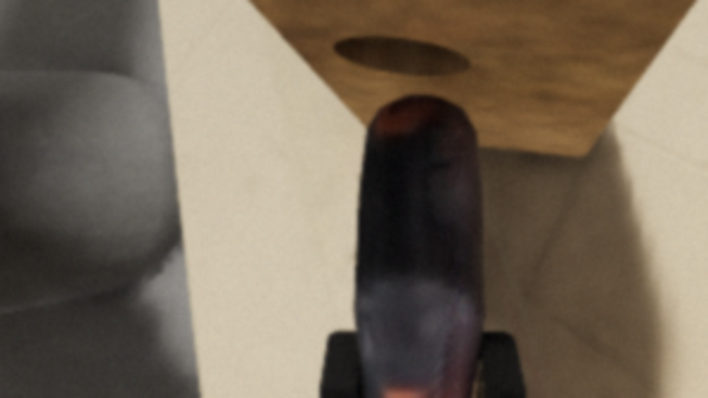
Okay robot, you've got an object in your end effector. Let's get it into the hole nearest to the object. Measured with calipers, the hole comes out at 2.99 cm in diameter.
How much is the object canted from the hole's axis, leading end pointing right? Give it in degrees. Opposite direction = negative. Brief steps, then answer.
Leading end at (420, 97)
50 mm back along its center line: (422, 325)
If it were straight, that would be at (393, 323)
The difference has a component of 29.1 px right
At about 4.67 px/mm, that's 29.1 / 4.67 = 6.2 mm
Its rear end leans asin(6.2 / 50) = 7° that way, so its leading end points left
Answer: -7

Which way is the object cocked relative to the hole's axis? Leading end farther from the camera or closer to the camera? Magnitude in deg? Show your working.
If it were straight, the object would be seen about 78° from end-on
It's seen about 78° from end-on
Its rear end leans 78 - 78 = 0°
Answer: 0°

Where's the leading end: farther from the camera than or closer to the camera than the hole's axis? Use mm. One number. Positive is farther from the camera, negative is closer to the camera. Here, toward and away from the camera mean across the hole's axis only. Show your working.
Leading end at (420, 97), hole at (401, 57)
Gap along the axis ≈ 5.2 mm
Pushed straight in, it lands at (423, 75)
Its miss has a component of 15.0 px farther from the camera
Scale that way ≈ 1.11 px/mm
Offset = 15.0 / 1.11 = 13.5 mm
Answer: 13.5

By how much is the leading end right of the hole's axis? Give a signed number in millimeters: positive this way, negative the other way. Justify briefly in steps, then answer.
Leading end at (420, 97), hole at (401, 57)
Gap along the axis ≈ 5.2 mm
Pushed straight in, it lands at (423, 75)
Its miss has a component of 23.2 px right
Scale that way ≈ 4.44 px/mm
Offset = 23.2 / 4.44 = 5.2 mm
Answer: 5.2
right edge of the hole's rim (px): (471, 66)
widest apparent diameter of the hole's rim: 139 px
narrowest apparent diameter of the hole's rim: 36 px
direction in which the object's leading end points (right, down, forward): [0.01, -0.97, 0.26]
